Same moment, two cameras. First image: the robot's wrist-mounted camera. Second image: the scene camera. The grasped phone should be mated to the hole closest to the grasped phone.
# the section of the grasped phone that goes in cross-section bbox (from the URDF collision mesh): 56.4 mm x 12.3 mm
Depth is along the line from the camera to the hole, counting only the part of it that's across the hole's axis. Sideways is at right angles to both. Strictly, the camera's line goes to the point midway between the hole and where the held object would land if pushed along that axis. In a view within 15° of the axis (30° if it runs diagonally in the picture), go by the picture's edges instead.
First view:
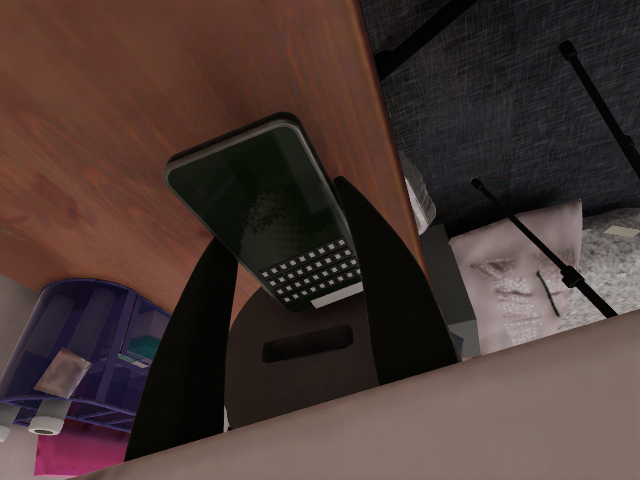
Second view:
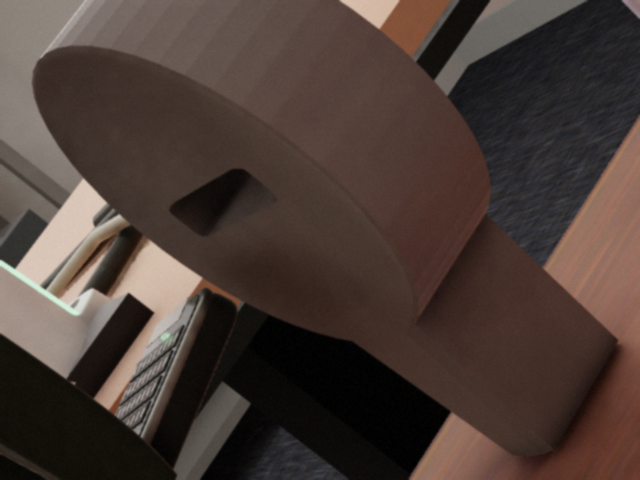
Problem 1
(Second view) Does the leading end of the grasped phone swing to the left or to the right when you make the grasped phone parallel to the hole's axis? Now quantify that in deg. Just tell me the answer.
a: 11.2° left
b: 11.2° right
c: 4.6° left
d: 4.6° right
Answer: b
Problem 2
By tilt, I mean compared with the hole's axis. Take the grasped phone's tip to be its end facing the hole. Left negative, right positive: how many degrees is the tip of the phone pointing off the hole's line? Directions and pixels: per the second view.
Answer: -11.2°
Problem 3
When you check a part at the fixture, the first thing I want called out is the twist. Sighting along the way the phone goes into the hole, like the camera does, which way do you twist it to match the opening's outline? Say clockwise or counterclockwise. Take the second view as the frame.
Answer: clockwise
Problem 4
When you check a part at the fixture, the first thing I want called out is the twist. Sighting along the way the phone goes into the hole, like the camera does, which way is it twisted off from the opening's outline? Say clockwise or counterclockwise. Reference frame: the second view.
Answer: counterclockwise
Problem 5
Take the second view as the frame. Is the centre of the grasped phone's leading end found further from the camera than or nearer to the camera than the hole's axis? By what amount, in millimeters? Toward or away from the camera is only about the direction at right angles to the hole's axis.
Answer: further, 29 mm
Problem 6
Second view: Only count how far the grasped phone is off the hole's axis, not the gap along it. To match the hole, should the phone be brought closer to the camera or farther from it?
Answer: Closer
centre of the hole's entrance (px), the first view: (306, 344)
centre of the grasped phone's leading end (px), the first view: (335, 294)
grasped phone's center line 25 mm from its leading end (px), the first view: (313, 266)
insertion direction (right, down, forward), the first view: [0.38, 0.56, 0.74]
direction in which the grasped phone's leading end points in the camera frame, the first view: [0.46, 0.67, 0.58]
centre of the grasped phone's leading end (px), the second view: (196, 312)
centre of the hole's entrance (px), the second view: (220, 203)
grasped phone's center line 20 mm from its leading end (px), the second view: (169, 378)
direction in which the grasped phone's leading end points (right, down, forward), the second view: [0.34, -0.85, 0.40]
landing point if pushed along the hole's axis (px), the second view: (233, 259)
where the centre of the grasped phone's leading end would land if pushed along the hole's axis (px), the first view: (345, 308)
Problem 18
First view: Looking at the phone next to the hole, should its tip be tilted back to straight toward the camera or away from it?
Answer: Its tip should be tilted back away from the camera.
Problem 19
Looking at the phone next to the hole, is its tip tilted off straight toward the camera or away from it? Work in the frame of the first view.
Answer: Its tip is tilted off toward the camera.
